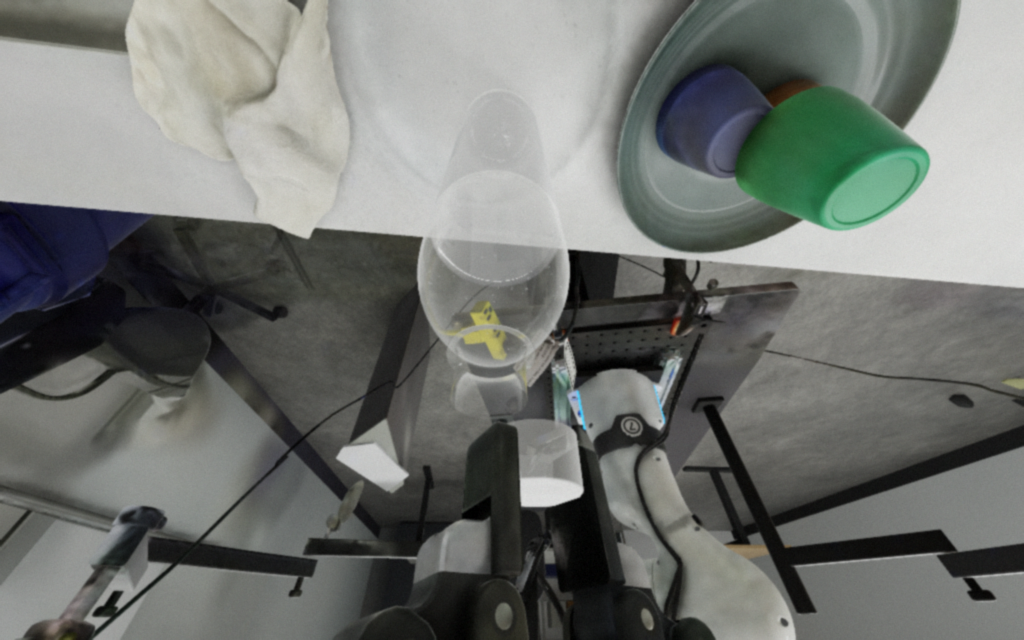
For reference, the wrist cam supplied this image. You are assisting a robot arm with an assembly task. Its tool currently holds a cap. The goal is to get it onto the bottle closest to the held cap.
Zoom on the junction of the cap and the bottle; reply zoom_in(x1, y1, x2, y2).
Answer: zoom_in(420, 230, 710, 520)
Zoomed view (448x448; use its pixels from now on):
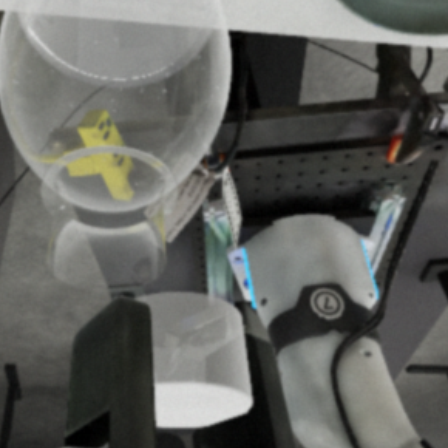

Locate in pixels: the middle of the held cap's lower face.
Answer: [176, 322]

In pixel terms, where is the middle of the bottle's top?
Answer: [109, 198]

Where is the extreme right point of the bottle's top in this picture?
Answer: [178, 197]

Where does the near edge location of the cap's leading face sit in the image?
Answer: [179, 291]

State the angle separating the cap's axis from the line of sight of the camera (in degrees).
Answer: 66

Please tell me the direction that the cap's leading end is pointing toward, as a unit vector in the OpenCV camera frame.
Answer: [0.02, -0.72, 0.70]

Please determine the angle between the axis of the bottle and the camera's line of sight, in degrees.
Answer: 53

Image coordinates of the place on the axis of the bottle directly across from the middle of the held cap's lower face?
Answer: [105, 293]

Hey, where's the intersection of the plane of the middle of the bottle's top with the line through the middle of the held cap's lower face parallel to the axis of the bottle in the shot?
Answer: [170, 231]

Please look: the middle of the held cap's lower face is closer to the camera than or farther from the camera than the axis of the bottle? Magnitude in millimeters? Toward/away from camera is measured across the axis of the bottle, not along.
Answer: 14.6 mm farther

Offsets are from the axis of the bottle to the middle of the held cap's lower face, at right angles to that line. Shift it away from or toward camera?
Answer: Toward
